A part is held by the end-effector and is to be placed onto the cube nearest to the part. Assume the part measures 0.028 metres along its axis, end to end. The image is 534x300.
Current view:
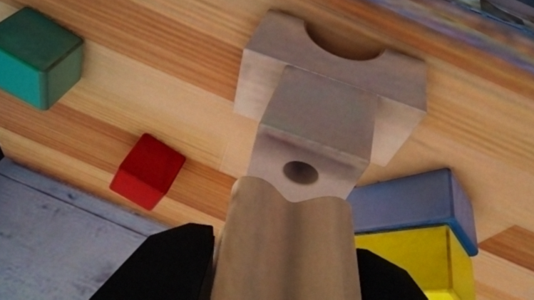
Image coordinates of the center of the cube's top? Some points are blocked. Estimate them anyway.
(299, 176)

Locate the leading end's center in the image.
(281, 221)

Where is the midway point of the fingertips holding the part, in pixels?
(274, 277)

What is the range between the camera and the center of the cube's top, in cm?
10.1 cm

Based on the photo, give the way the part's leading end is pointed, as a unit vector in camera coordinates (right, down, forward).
[0.09, -0.68, 0.72]

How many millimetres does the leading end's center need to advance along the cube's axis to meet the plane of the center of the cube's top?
23.7 mm

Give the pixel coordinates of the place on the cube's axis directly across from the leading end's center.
(277, 250)

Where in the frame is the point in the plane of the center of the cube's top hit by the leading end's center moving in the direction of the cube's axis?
(305, 142)

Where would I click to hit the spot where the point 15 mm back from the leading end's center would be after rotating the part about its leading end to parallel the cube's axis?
(260, 290)

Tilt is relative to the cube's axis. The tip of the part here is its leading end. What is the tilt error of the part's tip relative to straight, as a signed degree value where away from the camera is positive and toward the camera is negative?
+6°

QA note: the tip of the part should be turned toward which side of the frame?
Right

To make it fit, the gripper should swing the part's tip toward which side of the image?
Right

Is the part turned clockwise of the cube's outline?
Yes.

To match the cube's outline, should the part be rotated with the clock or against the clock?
against

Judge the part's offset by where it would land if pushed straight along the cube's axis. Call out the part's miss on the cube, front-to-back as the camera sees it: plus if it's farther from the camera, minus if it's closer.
-13.9 mm

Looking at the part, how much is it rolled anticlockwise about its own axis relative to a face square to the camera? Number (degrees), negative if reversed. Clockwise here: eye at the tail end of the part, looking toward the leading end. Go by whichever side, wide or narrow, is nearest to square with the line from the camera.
-14
